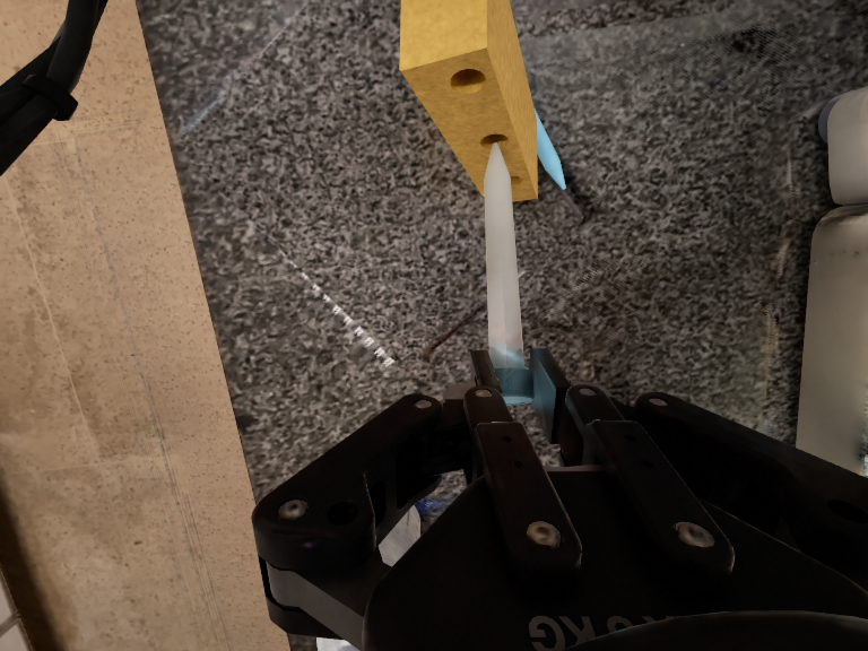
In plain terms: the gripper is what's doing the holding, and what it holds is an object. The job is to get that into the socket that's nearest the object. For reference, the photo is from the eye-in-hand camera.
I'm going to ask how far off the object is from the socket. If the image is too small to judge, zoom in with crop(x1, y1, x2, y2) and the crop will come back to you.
crop(420, 90, 580, 250)
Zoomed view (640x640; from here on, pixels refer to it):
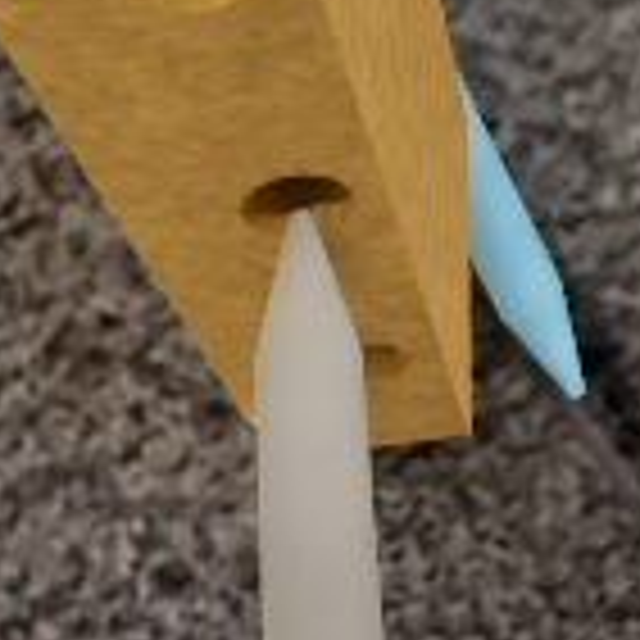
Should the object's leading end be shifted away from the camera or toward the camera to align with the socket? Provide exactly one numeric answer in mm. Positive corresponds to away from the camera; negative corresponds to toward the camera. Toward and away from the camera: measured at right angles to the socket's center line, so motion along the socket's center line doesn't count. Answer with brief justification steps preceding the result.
Leading end at (300, 218), socket at (298, 207)
Gap along the axis ≈ 1.6 mm
Pushed straight in, it lands at (300, 206)
Its miss has a component of 0.1 px toward the camera
Scale that way ≈ 4.14 px/mm
Offset = 0.1 / 4.14 = 0.0 mm
=> 0.0
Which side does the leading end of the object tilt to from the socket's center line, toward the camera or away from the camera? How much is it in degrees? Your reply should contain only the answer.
15 deg away
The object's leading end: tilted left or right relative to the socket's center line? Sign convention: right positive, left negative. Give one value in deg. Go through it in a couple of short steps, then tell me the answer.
Leading end at (300, 218)
50 mm back along its center line: (317, 546)
If it were straight, that would be at (300, 595)
The difference has a component of 16.5 px right
At about 8.25 px/mm, that's 16.5 / 8.25 = 2.0 mm
Its rear end leans asin(2.0 / 50) = 2° that way, so its leading end points left
=> -2
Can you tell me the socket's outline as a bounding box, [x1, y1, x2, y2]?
[240, 175, 357, 236]
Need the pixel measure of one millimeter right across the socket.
7.8
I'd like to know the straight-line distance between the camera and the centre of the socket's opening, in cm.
23.5 cm
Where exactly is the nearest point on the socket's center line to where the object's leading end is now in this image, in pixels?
(298, 218)
